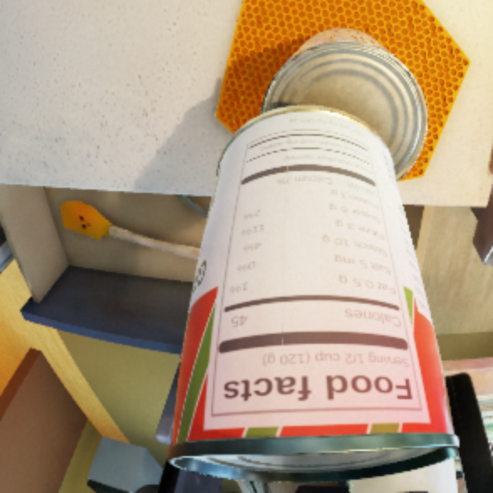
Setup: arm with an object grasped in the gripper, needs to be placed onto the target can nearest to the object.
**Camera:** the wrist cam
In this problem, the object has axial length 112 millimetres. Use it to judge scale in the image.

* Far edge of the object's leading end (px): (302, 239)

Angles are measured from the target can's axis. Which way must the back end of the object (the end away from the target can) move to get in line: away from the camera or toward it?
Toward it

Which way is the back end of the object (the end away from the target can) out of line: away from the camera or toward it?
Away from the camera
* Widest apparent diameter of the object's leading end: 176 px
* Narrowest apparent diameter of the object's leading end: 134 px

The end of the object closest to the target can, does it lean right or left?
It leans left.

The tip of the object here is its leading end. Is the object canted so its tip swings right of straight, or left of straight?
Left
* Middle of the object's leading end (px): (305, 182)
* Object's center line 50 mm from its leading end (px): (307, 281)

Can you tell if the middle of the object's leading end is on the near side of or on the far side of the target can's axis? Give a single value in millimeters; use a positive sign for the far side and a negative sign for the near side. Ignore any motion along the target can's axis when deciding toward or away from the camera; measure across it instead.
22.1

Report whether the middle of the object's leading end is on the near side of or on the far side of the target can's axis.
Far side
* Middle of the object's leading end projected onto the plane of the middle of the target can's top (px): (307, 169)
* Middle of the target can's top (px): (344, 126)
